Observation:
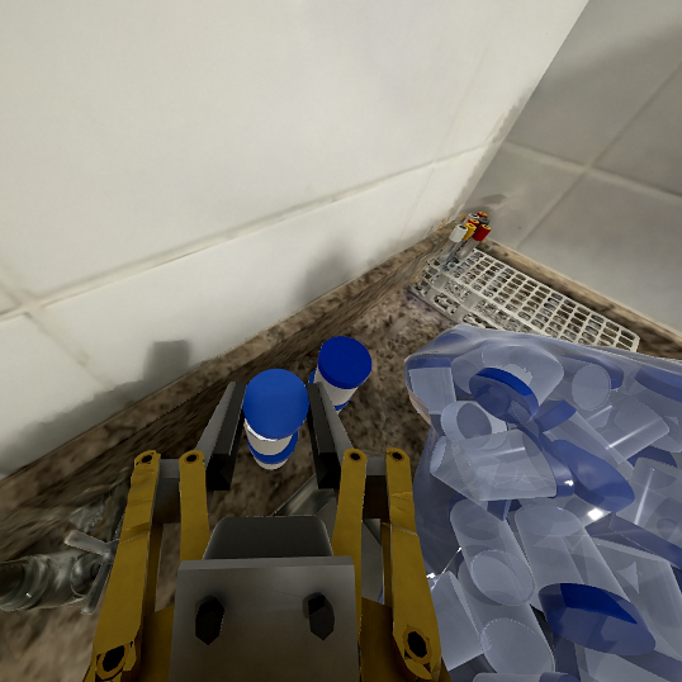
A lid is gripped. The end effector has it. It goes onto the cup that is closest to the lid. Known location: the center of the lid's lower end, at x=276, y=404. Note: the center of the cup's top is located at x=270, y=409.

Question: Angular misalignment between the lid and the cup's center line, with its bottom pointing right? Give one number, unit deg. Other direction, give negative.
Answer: 1
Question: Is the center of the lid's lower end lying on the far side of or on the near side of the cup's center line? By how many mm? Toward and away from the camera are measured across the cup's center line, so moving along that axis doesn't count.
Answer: 0.6 mm to the far side
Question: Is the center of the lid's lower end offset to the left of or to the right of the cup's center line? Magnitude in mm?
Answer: 3.4 mm right
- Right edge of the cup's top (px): x=297, y=411
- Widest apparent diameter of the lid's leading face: 66 px
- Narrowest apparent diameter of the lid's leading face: 64 px
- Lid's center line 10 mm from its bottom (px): x=276, y=399
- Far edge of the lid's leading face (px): x=278, y=373
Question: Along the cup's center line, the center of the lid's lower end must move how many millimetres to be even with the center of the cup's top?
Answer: Hard to tell from this far: about 0 to 20 mm. A closer look would settle it.
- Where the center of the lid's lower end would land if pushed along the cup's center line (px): x=275, y=408
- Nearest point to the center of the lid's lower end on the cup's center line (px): x=271, y=404
